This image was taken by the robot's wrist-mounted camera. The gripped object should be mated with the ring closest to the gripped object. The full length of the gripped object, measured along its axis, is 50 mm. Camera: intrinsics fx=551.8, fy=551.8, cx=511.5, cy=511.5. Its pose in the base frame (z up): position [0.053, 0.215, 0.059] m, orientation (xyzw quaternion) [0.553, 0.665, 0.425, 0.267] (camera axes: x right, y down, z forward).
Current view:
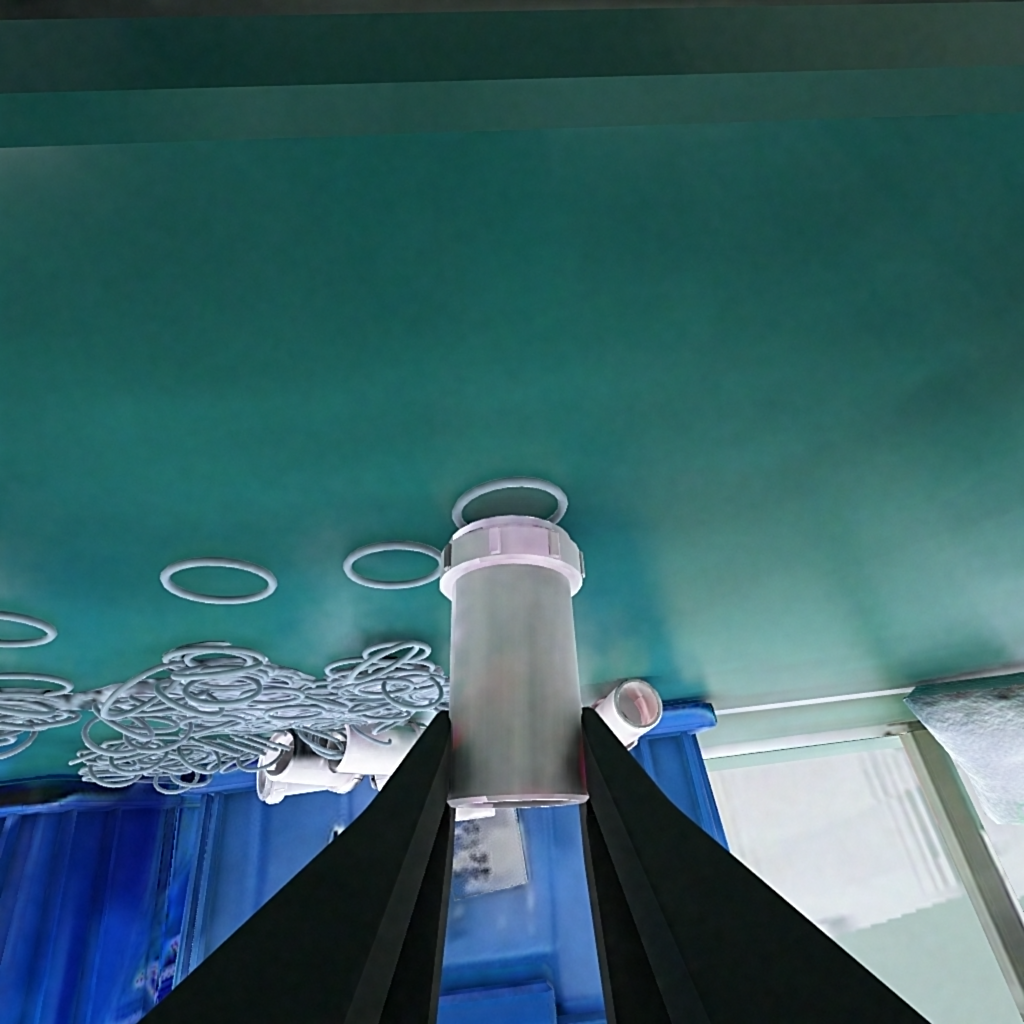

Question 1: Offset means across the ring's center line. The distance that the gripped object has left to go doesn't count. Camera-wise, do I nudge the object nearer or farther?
nearer

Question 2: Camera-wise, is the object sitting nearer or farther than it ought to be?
farther

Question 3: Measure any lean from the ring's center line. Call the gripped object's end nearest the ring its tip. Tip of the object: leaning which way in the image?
Right

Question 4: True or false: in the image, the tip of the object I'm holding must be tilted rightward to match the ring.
False

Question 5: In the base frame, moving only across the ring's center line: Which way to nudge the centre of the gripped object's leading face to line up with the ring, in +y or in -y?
-y

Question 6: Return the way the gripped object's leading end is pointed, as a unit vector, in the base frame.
[-0.01, 0.09, -1.00]

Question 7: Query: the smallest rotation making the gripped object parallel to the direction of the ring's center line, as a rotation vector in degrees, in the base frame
[-5, 0, 0]

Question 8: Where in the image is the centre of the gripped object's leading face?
(509,544)

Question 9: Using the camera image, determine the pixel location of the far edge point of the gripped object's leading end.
(513,570)

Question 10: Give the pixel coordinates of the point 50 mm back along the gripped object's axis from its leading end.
(518,801)

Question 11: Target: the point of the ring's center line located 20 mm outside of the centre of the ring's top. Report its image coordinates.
(522,605)

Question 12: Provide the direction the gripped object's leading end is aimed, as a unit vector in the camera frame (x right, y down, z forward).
[-0.03, -0.86, 0.51]

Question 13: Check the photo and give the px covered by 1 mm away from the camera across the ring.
2.4

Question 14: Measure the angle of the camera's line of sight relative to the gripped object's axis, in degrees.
62°

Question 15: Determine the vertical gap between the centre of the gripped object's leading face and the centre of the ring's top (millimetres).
2.8 mm

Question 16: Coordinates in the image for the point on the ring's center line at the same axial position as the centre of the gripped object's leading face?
(511,526)

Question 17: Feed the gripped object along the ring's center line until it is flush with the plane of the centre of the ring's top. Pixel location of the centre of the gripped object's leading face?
(508,533)

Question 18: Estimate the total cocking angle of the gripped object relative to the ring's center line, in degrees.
5°
